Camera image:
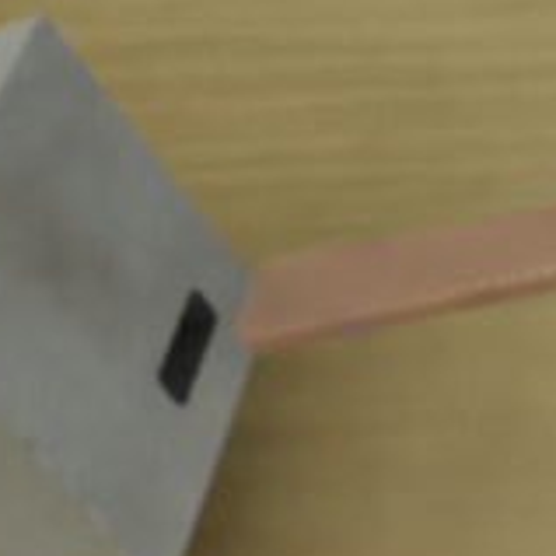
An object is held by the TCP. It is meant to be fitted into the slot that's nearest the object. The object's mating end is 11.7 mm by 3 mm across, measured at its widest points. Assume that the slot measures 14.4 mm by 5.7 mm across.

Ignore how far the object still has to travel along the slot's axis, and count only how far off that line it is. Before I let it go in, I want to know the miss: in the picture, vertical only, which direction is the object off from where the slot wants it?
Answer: Up
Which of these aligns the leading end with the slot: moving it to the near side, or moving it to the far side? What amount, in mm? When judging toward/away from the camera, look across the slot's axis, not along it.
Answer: far side, 8 mm
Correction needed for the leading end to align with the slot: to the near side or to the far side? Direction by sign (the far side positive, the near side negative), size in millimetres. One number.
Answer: 8
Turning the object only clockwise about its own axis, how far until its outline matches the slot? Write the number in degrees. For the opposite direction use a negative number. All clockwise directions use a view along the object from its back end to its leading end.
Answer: 2
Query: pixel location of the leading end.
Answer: (247, 308)
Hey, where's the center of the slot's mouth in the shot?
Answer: (188, 346)
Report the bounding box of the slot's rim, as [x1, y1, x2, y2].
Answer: [156, 284, 219, 411]
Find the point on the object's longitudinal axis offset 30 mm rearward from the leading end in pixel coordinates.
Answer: (504, 257)
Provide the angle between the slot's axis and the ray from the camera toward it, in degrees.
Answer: 54°
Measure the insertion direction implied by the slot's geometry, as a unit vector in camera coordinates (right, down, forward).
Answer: [-0.75, 0.17, 0.64]
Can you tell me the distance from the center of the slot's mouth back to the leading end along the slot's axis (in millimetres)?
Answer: 15 mm
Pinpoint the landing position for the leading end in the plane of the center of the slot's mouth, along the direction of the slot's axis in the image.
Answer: (139, 329)
